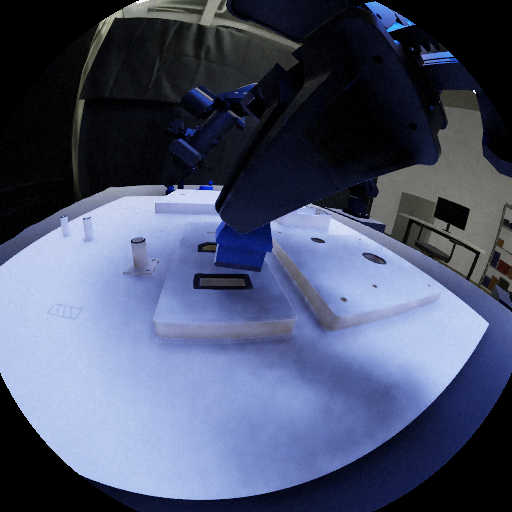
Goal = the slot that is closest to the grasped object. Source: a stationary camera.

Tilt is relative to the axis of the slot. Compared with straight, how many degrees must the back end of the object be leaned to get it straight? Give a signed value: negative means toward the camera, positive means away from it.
-3°

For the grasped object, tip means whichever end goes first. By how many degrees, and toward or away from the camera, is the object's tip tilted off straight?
3 degrees, toward the camera.

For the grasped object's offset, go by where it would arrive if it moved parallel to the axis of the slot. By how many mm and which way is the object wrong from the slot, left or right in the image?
5.6 mm right

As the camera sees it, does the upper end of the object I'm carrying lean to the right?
Yes

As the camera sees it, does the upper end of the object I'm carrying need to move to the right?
No

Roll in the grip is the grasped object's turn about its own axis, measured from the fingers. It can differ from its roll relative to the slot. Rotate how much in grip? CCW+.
+6°

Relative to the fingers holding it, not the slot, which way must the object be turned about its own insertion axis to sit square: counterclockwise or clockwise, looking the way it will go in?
Counterclockwise
